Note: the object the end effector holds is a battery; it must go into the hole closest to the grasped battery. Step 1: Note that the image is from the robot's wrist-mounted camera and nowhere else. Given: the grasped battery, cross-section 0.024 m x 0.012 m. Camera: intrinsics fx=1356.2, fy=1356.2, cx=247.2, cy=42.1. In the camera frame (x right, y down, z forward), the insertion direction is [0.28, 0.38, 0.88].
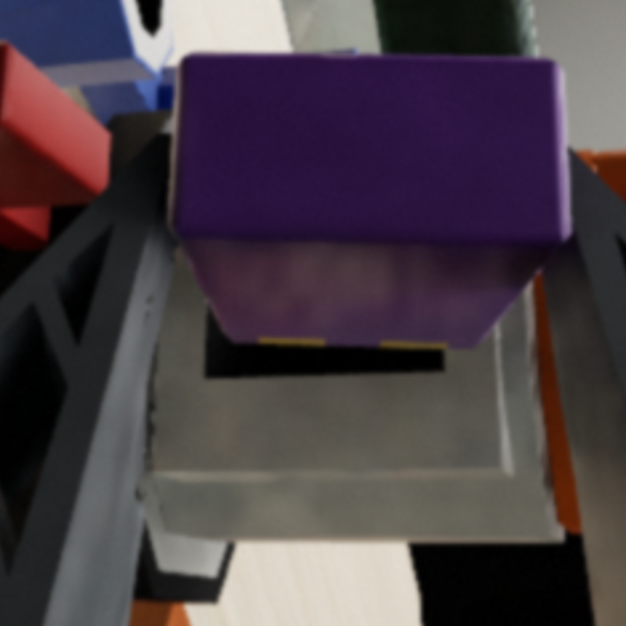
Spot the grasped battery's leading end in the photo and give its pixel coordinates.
[352, 282]

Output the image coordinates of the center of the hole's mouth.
[320, 310]

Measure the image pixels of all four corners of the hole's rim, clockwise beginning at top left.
[206, 253], [440, 240], [446, 372], [202, 380]

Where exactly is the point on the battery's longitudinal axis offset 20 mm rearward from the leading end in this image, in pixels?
[357, 239]

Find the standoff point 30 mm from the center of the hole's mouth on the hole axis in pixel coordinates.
[238, 237]

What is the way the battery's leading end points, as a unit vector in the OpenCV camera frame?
[0.05, 0.34, 0.94]

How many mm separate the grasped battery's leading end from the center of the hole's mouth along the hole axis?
13 mm

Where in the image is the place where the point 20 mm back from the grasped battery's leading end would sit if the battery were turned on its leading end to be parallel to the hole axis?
[300, 227]

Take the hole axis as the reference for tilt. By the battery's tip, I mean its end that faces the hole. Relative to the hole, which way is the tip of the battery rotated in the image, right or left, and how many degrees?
Left, 13 degrees

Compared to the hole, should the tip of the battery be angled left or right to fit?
Right.

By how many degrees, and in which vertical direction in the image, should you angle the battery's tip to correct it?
3° down

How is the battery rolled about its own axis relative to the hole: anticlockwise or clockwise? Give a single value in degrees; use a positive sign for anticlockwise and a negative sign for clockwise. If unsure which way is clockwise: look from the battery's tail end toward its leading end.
-2

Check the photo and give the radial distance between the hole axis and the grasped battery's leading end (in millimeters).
6
